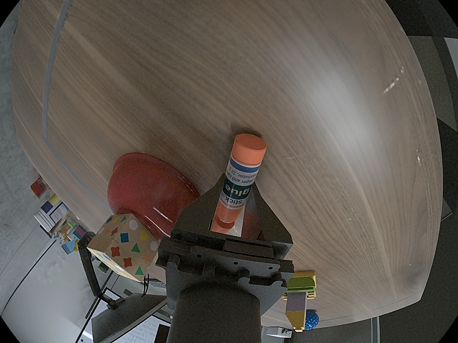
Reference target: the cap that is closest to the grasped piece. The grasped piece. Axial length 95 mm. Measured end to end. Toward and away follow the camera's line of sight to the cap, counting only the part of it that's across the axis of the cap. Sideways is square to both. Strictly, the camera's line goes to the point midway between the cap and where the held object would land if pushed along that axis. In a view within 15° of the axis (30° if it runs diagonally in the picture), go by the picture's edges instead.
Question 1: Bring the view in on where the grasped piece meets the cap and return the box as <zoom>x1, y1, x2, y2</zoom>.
<zoom>190, 140, 290, 240</zoom>
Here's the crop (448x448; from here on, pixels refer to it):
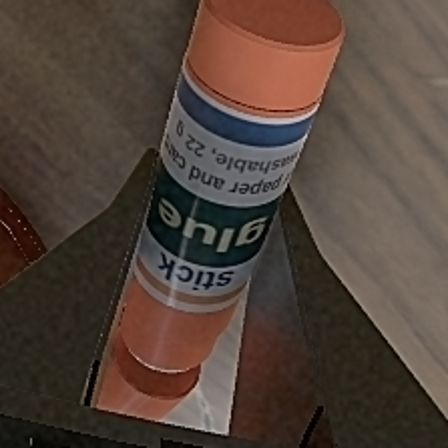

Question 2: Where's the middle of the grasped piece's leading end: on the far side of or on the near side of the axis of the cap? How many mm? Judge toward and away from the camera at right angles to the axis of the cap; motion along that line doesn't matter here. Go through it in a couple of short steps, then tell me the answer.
Leading end at [165, 339], cap at [156, 355]
Gap along the axis ≈ 9.2 mm
Pushed straight in, it lands at [149, 357]
Its miss has a component of 6.5 px to the near side
Scale that way ≈ 3.01 px/mm
Offset = 6.5 / 3.01 = 2.2 mm
=> 2.2 mm to the near side

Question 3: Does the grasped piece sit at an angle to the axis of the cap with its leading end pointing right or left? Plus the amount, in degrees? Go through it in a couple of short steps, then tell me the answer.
Leading end at [165, 339]
50 mm back along its center line: [214, 193]
If it were straight, that would be at [273, 220]
The difference has a component of 61.2 px left
At about 4.88 px/mm, that's 61.2 / 4.88 = 12.5 mm
Its rear end leans asin(12.5 / 50) = 14° that way, so its leading end points right
=> 14° right
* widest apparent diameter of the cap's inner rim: 92 px
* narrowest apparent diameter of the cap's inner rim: 70 px
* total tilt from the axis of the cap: 15°
